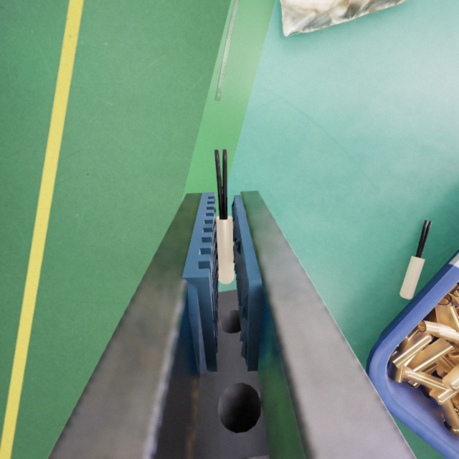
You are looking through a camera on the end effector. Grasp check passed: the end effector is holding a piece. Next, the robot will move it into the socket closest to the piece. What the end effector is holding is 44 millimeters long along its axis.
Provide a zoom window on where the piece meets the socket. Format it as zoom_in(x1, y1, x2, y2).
zoom_in(130, 190, 300, 360)
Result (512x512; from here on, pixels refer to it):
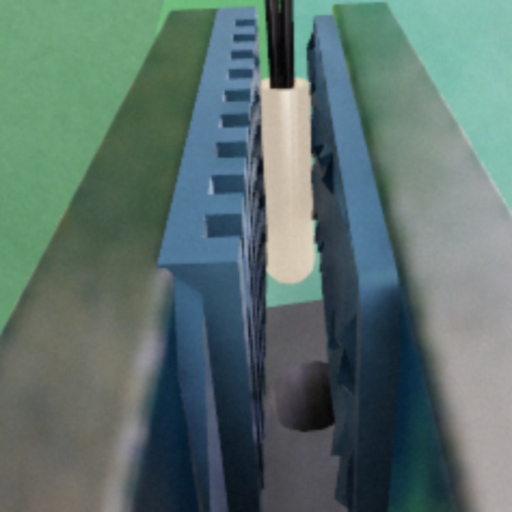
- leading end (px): (289, 274)
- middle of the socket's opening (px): (311, 394)
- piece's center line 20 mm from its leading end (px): (283, 111)
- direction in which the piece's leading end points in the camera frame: [0.03, 0.95, 0.30]
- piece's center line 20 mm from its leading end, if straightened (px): (262, 117)
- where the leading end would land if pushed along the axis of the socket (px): (311, 400)
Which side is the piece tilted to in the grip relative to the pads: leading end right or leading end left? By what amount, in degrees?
0°
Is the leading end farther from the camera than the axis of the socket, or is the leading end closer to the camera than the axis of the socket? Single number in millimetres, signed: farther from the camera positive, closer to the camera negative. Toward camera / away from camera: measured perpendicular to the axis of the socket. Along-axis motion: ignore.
-1.0
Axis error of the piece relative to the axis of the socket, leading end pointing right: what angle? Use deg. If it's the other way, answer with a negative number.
-7
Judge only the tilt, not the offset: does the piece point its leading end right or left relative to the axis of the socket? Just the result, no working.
left
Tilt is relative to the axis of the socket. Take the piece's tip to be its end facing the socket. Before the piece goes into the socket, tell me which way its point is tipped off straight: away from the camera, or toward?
Toward
